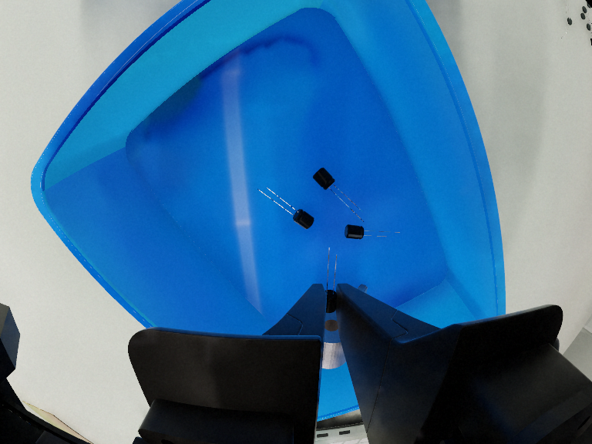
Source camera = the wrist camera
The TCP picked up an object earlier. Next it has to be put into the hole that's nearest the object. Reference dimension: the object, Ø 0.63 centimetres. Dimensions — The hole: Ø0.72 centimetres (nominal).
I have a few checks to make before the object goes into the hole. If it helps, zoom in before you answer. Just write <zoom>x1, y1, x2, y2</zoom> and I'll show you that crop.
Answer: <zoom>280, 230, 420, 370</zoom>
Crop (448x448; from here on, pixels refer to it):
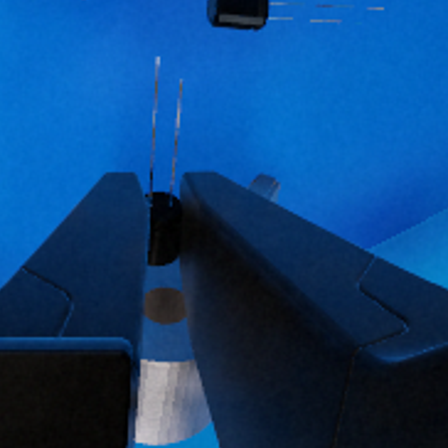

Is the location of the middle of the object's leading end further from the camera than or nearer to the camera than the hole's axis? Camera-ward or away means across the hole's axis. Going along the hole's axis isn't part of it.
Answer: Nearer

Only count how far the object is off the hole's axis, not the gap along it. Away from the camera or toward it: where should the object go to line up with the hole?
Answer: Away from it

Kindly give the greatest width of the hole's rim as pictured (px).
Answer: 51 px

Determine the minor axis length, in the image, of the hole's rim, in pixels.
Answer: 37 px

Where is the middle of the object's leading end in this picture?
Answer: [155, 251]

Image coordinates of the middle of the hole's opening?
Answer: [165, 305]

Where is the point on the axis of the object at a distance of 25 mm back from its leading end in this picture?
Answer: [171, 89]

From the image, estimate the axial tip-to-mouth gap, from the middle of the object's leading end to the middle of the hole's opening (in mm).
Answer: 16.0 mm

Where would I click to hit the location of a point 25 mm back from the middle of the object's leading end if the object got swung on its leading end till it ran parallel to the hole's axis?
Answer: [171, 89]

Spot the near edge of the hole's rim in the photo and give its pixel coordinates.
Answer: [163, 324]

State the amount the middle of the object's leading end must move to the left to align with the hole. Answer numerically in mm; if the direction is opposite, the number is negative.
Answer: -2.2

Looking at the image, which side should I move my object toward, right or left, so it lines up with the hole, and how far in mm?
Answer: Right, 2.2 mm

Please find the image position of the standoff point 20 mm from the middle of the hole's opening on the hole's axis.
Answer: [178, 202]

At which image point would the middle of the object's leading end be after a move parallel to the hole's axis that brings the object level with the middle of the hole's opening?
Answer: [146, 331]
